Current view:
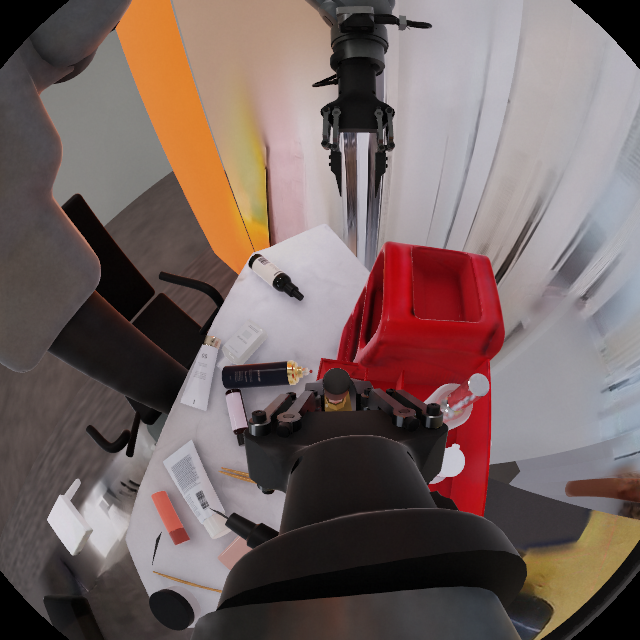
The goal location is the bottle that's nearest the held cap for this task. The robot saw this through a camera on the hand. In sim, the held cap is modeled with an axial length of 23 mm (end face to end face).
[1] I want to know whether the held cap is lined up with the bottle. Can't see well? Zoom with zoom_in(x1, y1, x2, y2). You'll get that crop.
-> zoom_in(290, 340, 390, 440)
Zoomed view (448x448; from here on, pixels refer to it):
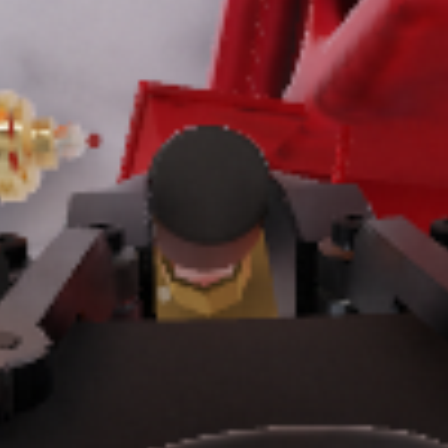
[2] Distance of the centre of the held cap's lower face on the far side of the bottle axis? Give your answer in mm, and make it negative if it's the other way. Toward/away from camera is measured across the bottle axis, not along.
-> 5.1
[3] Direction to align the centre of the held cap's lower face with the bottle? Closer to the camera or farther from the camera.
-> closer
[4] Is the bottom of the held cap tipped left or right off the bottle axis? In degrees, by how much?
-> left, 4°
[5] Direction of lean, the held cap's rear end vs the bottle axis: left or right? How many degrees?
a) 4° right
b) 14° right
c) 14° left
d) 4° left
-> a
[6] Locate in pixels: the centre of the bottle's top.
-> (202, 249)
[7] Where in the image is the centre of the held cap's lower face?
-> (205, 216)
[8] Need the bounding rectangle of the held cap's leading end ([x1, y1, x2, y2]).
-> [146, 161, 263, 273]
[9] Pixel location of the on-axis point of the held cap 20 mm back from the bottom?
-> (209, 187)
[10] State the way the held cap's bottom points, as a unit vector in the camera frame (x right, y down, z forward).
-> [0.02, 0.48, 0.88]
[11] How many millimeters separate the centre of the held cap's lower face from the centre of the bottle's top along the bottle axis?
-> Unclear from this far: probably 0 to 9 mm. A closer look would settle it.
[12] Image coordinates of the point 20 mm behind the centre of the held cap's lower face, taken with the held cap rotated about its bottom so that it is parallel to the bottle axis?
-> (200, 184)
